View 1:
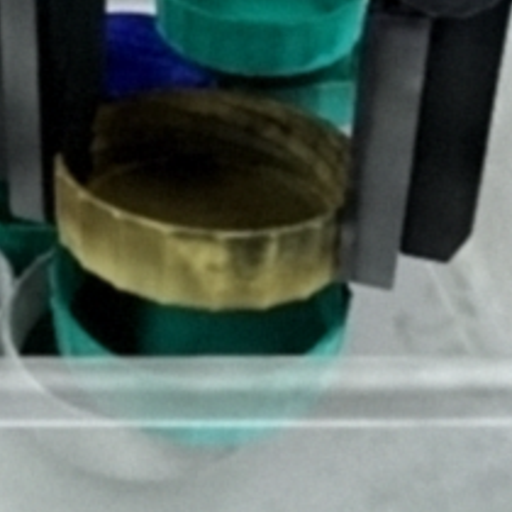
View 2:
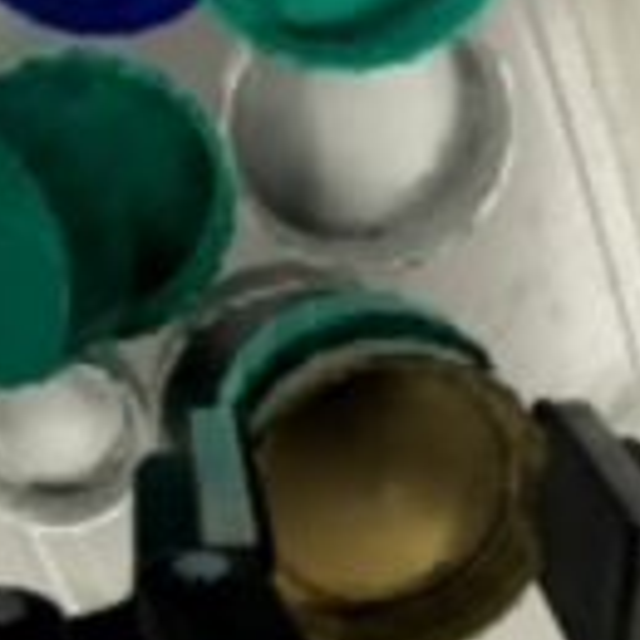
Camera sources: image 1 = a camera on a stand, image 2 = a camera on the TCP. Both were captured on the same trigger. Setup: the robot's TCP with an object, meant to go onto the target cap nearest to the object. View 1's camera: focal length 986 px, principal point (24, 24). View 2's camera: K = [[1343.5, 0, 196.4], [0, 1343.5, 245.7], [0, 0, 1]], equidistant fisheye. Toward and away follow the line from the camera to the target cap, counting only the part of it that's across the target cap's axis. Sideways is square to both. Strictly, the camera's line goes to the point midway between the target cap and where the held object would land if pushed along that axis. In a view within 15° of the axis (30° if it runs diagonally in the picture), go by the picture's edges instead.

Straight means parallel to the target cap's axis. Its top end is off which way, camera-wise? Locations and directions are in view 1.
Away from the camera.
